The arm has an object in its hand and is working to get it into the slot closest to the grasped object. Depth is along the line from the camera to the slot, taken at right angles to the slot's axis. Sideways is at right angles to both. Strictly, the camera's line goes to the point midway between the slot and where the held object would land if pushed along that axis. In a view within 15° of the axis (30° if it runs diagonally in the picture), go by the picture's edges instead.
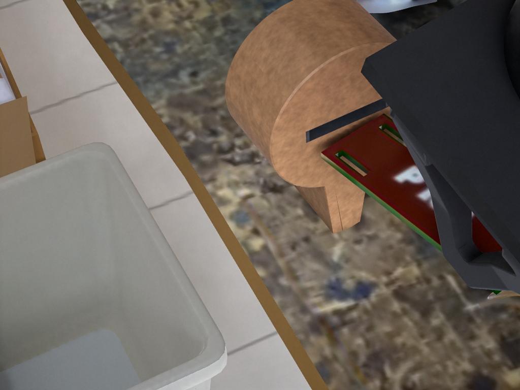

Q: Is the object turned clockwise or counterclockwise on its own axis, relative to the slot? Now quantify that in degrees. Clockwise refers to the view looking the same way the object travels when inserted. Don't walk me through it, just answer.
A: 0°
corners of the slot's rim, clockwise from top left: [309, 130], [386, 97], [385, 107], [309, 141]
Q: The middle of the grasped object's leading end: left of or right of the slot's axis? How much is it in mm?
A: left, 2.6 mm
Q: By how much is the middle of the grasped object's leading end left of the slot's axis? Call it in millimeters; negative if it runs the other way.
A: 2.6
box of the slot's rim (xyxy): [309, 97, 386, 141]
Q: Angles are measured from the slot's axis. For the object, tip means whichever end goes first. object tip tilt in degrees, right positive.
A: -9
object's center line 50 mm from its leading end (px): [458, 213]
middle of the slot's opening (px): [348, 118]
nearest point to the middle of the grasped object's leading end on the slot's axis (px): [356, 128]
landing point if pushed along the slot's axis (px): [344, 126]
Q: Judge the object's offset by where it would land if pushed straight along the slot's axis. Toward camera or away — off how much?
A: 1.5 mm away from the camera.
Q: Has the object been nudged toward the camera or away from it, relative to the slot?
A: Away from it
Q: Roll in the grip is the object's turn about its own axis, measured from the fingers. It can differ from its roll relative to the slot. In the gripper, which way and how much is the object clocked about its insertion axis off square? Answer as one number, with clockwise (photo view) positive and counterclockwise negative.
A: 2°
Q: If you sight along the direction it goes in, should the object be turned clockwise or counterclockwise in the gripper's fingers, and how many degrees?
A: Counterclockwise, 2 degrees
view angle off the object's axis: 56°
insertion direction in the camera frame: [-0.49, -0.63, 0.61]
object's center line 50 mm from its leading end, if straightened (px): [438, 230]
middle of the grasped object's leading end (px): [352, 135]
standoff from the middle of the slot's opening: 5.4 mm
